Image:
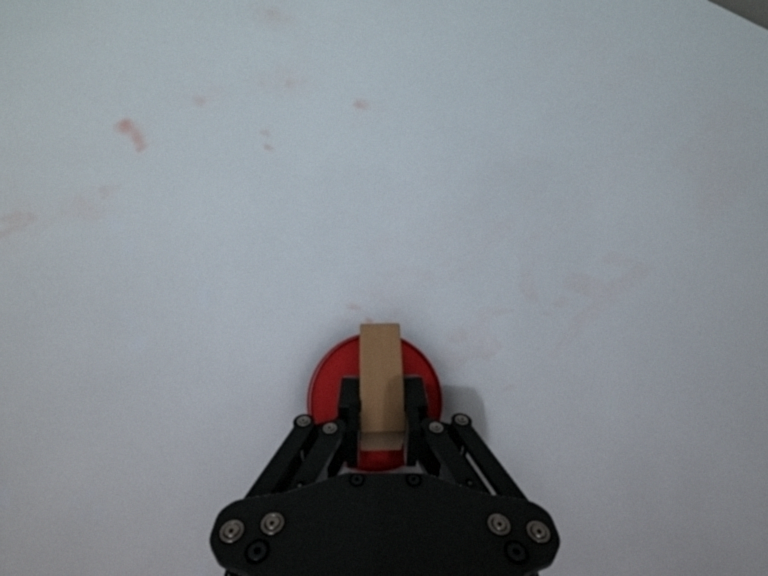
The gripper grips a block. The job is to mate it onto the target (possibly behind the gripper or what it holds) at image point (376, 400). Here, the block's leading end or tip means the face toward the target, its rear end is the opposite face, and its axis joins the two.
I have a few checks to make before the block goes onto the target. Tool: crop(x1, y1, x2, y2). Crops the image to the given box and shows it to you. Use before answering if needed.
crop(220, 260, 510, 550)
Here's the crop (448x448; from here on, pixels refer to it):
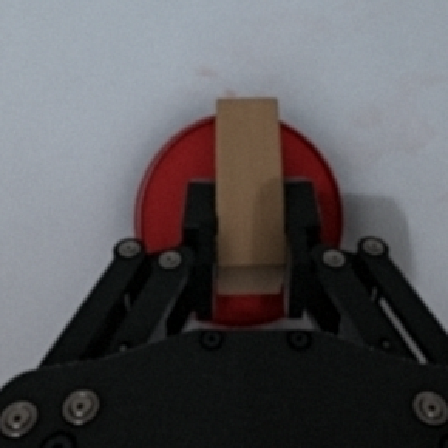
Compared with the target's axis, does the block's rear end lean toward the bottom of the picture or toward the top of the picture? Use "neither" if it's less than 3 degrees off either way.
up
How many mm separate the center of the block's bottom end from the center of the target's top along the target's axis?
Unclear when looking along the axis: probably 0 to 17 mm. A side view would settle it.
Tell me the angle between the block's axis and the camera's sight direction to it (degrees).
19
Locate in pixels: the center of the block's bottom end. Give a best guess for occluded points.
(246,213)
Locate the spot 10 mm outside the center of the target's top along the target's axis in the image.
(246,216)
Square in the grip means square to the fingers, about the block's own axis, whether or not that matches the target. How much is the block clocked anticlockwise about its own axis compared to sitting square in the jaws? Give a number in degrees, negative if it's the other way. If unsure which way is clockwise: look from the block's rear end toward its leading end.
1
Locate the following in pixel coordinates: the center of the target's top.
(242,216)
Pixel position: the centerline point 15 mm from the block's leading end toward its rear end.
(247,195)
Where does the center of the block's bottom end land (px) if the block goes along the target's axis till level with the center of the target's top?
(243,214)
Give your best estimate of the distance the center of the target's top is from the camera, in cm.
20.7 cm
